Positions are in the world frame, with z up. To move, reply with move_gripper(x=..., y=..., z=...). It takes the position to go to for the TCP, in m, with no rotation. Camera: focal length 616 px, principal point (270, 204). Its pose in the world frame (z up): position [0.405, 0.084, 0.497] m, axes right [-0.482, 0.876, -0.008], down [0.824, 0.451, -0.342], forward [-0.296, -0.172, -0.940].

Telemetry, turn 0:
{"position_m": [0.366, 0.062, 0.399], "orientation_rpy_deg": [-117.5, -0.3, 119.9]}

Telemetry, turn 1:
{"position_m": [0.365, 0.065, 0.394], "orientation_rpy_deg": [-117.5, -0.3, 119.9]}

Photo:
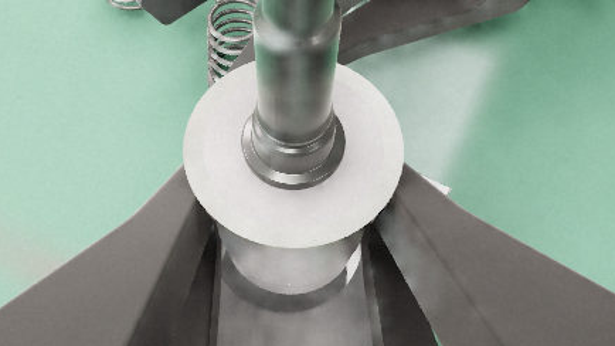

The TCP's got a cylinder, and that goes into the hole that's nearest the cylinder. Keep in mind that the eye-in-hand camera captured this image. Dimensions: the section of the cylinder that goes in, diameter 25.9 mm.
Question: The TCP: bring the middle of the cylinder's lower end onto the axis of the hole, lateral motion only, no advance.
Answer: move_gripper(x=0.365, y=0.064, z=0.394)
